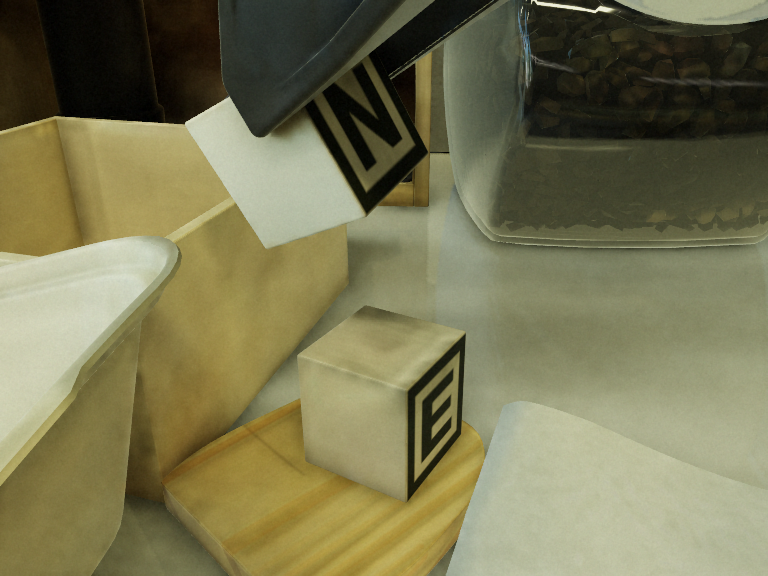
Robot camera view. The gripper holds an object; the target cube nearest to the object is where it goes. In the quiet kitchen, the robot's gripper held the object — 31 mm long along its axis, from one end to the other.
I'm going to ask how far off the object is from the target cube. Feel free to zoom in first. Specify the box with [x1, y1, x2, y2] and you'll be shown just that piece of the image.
[140, 20, 530, 410]
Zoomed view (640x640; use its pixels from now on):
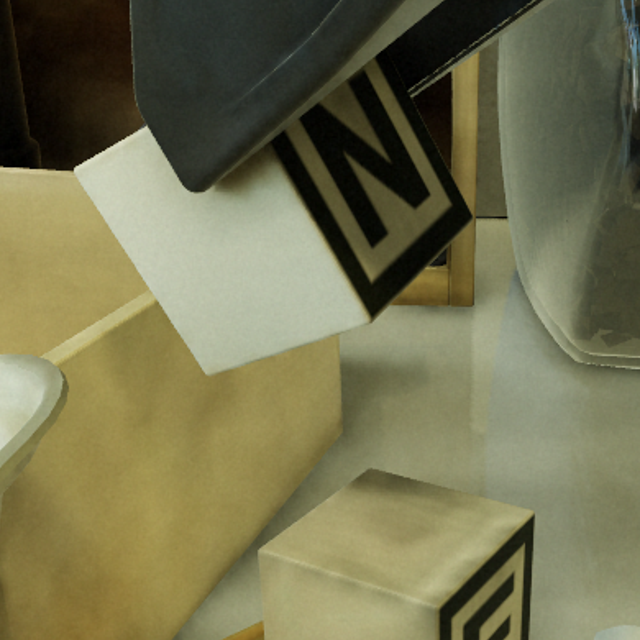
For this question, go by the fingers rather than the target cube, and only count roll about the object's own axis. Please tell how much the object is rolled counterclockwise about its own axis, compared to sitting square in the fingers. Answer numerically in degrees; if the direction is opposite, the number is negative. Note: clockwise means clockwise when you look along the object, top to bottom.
-1
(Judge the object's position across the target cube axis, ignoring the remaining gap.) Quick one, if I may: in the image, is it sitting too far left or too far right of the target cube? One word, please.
left
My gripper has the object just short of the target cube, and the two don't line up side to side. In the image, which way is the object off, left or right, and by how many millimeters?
Left, 7.3 mm
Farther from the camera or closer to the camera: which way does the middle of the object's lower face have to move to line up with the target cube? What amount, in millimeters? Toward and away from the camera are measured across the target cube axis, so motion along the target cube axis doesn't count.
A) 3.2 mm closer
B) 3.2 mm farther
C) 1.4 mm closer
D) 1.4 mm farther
A
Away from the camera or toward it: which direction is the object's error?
Away from the camera.
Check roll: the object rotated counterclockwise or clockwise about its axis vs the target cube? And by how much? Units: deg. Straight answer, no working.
counterclockwise, 1 degree
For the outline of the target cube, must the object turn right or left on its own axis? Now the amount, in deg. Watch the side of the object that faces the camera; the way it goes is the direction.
left, 1 degree
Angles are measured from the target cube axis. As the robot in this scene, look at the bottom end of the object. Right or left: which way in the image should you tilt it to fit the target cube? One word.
left
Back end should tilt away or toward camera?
toward
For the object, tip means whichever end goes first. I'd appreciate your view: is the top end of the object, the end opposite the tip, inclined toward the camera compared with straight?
No
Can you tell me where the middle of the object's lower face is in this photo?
(342, 298)
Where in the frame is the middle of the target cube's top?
(400, 528)
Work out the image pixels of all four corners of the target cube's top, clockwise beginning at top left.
(255, 547), (369, 464), (536, 510), (438, 608)
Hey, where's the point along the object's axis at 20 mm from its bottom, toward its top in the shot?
(264, 162)
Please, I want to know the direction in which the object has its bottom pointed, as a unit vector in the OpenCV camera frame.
[0.47, 0.81, 0.34]
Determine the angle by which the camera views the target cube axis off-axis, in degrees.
60 degrees
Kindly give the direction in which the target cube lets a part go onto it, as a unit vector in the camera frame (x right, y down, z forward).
[0.01, 0.90, 0.44]
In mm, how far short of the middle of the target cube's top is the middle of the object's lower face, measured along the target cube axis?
33.2 mm
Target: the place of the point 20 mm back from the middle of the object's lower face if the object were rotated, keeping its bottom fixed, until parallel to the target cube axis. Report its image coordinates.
(337, 144)
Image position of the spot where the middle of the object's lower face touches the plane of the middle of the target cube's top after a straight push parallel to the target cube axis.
(348, 517)
